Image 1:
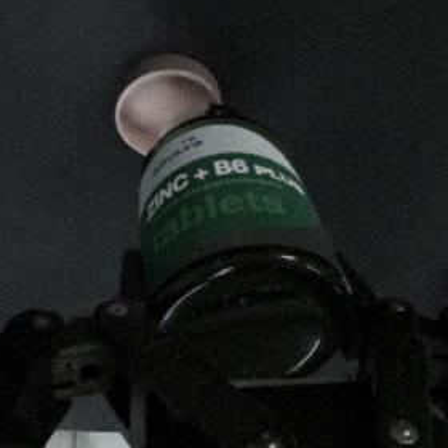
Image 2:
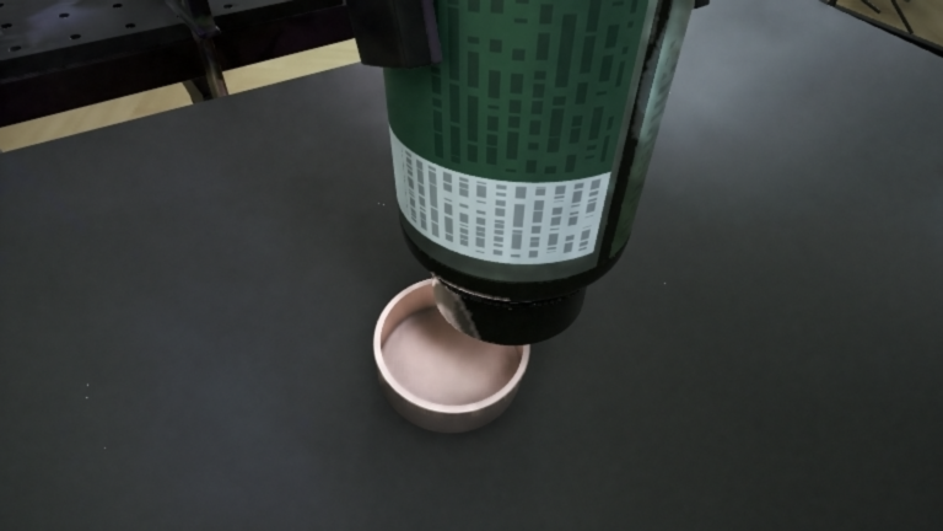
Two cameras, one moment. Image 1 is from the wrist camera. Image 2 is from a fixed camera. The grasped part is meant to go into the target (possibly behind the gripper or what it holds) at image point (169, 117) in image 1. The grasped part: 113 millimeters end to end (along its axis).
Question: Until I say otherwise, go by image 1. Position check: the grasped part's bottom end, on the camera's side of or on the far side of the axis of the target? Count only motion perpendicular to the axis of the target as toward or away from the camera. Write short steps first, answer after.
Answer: Image 1: leading end at (208,150), target at (169,117)
Image 2: leading end at (508,287), target at (452,338)
Let g be the gap along the axis, d the offset away from image 1's camera, and s the offset to the right in image 1
s ≈ 16.8 mm
In image 1 it looks 15.8 mm out along the axis: 0.56 g + 0.83 d - 0.05 s = 15.8
In image 2 it looks 17.5 mm out along the axis: 0.52 g - 0.62 d + 0.59 s = 17.5
Solving: g = 21.3 mm, d = 5.7 mm
Answer: Far side

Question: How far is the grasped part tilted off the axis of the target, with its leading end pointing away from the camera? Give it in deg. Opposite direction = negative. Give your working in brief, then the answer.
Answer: Leading end at (208,150)
50 mm back along its center line: (223,213)
If it were straight, that would be at (218,229)
The difference has a component of 14.1 px towards the camera
At about 1.81 px/mm, that's 14.1 / 1.81 = 7.8 mm
Its tail end leans asin(7.8 / 50) = 9° that way, so its leading end points away from the camera
Answer: 9

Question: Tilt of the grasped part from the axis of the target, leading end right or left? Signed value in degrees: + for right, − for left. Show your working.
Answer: Leading end at (208,150)
50 mm back along its center line: (223,213)
If it were straight, that would be at (218,229)
The difference has a component of 5.5 px right
At about 2.59 px/mm, that's 5.5 / 2.59 = 2.1 mm
Its tail end leans asin(2.1 / 50) = 2° that way, so its leading end points left
Answer: -2
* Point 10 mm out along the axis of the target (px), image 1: (170,129)
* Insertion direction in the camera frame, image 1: [0.04, -0.76, 0.65]
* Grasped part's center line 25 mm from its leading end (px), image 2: (512,225)
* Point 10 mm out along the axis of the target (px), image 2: (454,322)
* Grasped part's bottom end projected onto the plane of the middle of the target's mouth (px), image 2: (500,323)
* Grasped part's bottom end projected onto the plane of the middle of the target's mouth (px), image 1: (204,124)

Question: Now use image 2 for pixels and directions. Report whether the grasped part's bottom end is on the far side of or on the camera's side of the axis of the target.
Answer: Far side

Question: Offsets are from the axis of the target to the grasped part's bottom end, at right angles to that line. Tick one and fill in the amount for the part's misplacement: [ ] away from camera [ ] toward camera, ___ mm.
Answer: Away from camera, 8.8 mm
